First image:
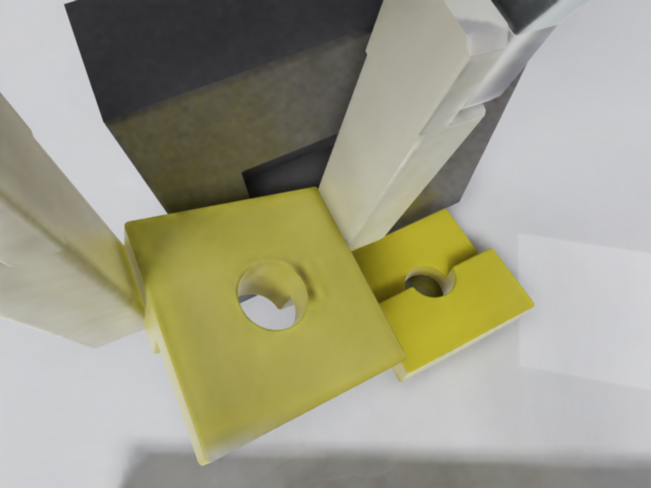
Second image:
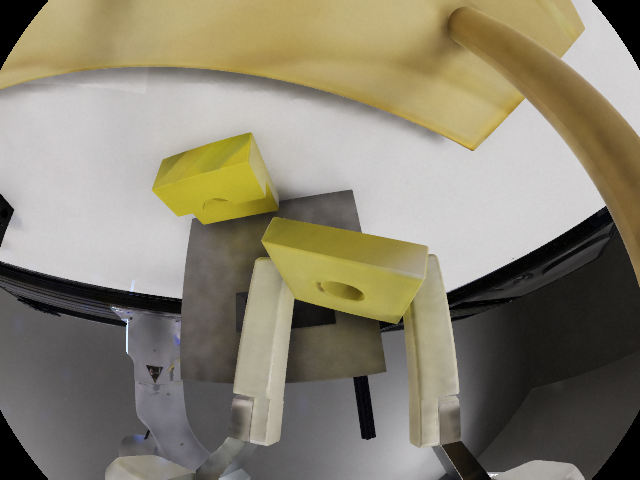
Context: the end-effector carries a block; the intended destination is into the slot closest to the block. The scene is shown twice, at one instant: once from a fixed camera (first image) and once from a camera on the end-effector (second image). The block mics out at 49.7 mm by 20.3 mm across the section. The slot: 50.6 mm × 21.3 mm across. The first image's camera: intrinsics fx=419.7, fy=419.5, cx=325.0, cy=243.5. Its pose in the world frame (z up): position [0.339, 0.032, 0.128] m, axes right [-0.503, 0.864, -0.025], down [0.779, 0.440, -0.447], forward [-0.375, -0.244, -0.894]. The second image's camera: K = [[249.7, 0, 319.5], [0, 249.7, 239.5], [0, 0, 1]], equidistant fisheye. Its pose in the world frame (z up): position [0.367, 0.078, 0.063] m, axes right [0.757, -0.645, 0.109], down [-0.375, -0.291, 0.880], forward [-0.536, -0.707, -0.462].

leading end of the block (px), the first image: (224, 222)
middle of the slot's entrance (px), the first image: (335, 160)
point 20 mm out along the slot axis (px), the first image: (370, 217)
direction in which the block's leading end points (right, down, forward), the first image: [-0.44, -0.85, 0.30]
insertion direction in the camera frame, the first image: [-0.44, -0.80, 0.41]
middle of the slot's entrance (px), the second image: (282, 308)
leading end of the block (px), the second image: (350, 292)
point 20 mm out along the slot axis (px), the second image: (270, 298)
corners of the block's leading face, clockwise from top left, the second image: (308, 263), (405, 284), (397, 324), (294, 299)
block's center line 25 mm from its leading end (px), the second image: (349, 268)
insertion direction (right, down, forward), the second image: [0.12, 0.45, 0.89]
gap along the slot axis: 3 mm
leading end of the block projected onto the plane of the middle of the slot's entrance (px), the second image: (350, 294)
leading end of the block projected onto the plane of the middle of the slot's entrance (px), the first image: (220, 214)
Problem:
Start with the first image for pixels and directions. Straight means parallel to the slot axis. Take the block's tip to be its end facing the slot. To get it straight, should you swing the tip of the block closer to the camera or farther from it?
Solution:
farther
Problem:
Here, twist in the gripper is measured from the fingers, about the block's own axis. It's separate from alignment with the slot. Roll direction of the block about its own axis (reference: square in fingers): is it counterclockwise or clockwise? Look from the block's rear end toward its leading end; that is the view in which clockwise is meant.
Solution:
clockwise
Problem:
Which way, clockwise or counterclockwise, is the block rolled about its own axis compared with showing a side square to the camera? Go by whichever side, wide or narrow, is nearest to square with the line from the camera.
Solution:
clockwise
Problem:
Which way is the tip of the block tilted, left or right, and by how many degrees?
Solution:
Right, 2 degrees
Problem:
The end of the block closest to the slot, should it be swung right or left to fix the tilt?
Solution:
It should be swung left.
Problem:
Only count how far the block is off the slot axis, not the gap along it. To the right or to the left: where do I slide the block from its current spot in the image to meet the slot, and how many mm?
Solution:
To the right, 34 mm
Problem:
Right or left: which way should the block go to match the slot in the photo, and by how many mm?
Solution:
Right, 34 mm
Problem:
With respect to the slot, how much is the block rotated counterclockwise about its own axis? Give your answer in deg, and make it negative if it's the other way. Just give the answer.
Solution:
-23
